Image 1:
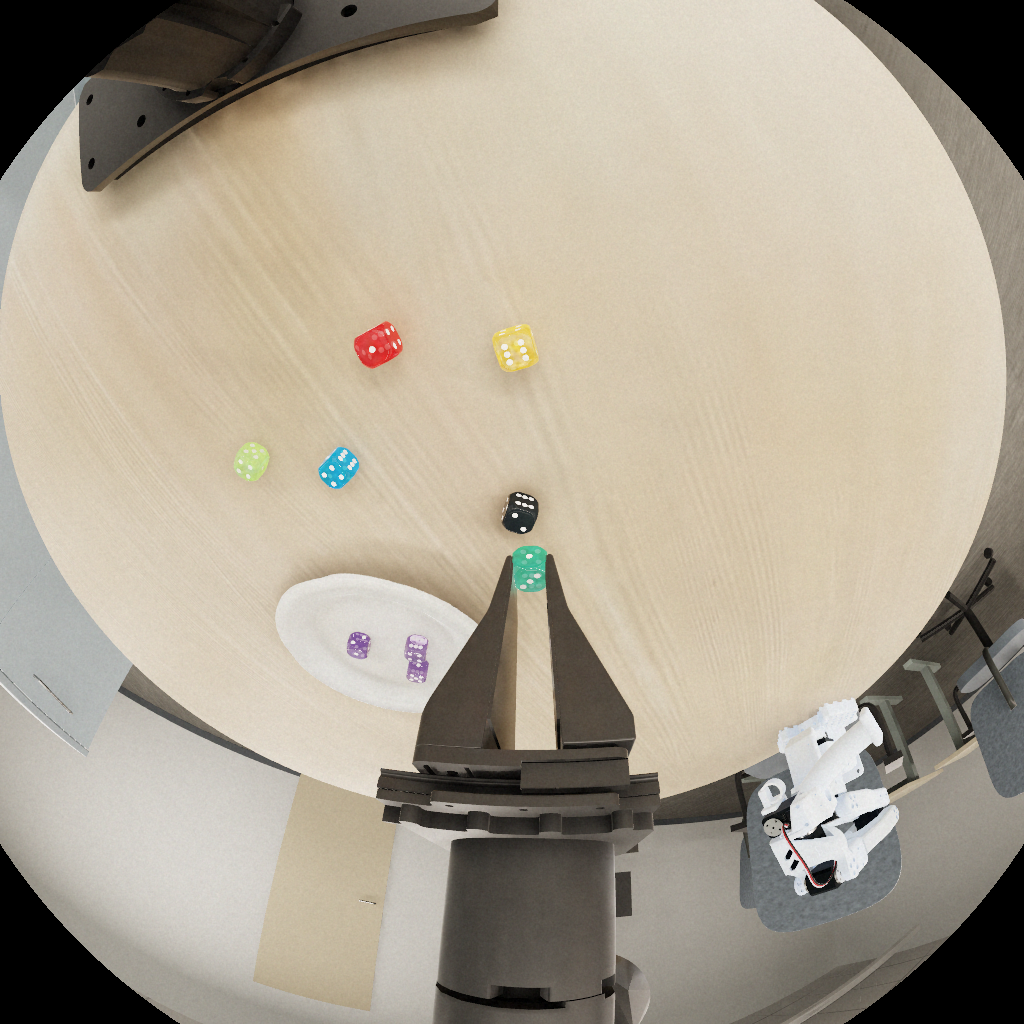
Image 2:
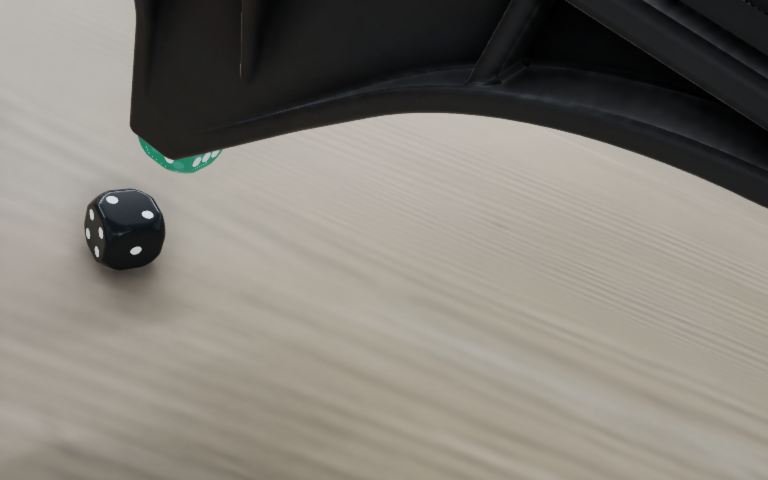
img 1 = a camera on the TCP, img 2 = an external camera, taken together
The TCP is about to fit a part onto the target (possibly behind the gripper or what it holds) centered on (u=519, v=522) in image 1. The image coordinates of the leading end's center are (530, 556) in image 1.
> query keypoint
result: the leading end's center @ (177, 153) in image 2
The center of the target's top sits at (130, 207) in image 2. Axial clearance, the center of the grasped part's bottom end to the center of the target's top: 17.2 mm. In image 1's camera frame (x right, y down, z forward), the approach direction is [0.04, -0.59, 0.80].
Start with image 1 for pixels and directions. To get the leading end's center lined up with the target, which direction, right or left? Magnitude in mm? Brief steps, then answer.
Leading end at (530, 556), target at (519, 522)
Gap along the axis ≈ 17.2 mm
Pushed straight on, it lands at (531, 530)
Its miss has a component of 12.2 px right
Scale that way ≈ 2.27 px/mm
Offset = 12.2 / 2.27 = 5.4 mm
=> Left, 5.4 mm
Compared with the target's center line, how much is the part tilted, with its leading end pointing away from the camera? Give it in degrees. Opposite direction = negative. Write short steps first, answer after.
If it were straight, the part would be seen about 43° from end-on
It's seen about 43° from end-on
Its rear end leans 43 - 43 = 0°
=> 0
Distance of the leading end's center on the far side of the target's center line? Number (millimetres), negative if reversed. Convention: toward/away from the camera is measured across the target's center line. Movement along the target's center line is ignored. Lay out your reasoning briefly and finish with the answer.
Image 1: leading end at (530, 556), target at (519, 522)
Image 2: leading end at (177, 153), target at (130, 207)
Let g be the gap along the axis, d the offset away from image 1's camera, and s the offset to the right in image 1
s ≈ 5.4 mm
In image 1 it looks 14.0 mm out along the axis: 0.61 g + 0.79 d - 0.02 s = 14.0
In image 2 it looks 13.6 mm out along the axis: 0.75 g - 0.45 d + 0.48 s = 13.6
Solving: g = 17.4 mm, d = 4.5 mm
=> 4.5
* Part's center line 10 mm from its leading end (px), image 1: (530, 574)
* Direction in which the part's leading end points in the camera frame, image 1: [0.06, -0.60, 0.79]
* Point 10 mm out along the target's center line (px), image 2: (137, 173)
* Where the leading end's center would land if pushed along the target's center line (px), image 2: (161, 211)
